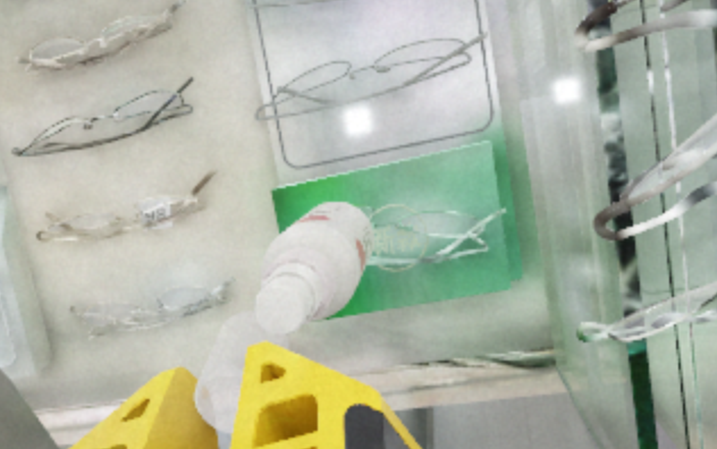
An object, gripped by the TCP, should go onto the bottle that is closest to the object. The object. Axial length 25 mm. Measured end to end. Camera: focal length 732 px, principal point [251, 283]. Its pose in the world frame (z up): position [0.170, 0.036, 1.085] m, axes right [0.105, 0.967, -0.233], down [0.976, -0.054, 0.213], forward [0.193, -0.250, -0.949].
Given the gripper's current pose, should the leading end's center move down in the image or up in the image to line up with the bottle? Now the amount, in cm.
Up, 0.58 cm

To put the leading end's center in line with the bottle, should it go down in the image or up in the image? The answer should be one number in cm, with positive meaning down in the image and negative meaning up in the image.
-0.58

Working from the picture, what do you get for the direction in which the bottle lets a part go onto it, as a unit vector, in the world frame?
[0.00, 0.00, -1.00]

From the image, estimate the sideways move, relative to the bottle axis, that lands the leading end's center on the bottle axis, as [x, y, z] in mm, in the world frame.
[-5.3, 4.8, 0.0]

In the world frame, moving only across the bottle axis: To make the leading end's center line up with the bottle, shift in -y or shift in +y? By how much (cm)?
+y, 0.48 cm

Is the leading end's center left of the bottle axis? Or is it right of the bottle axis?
Left

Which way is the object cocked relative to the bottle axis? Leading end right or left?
Left

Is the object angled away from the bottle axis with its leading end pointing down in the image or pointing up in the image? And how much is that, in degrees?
Up, 13 deg

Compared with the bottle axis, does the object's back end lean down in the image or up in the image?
Down

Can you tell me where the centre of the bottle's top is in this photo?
[278, 311]

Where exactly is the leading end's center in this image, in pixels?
[253, 343]

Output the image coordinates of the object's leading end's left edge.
[218, 341]

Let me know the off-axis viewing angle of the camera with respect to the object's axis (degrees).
32 deg

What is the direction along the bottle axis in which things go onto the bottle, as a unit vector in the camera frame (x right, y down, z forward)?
[0.23, -0.21, 0.95]

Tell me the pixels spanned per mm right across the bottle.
4.1

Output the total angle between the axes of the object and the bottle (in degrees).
13 deg
